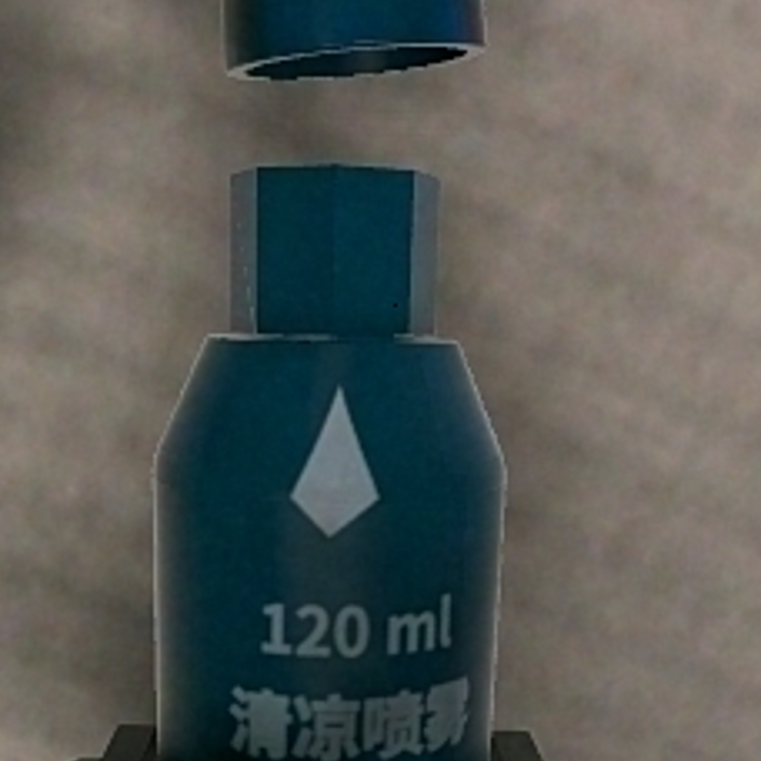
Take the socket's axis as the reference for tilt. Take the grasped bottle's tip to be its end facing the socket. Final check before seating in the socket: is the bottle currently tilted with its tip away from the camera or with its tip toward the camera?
It is tilted with its tip 5.2° away from the camera.
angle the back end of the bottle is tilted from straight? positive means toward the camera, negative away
+5.2°
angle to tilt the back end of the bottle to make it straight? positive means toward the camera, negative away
-5.2°
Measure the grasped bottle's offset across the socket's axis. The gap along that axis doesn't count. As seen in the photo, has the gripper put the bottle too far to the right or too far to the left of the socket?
It has put it too far to the left.
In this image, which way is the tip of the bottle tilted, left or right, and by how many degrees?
Right, 5.6 degrees
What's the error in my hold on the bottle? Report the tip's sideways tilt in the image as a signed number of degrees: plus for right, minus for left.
5.6°
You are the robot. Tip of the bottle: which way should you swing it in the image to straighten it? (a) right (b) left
b
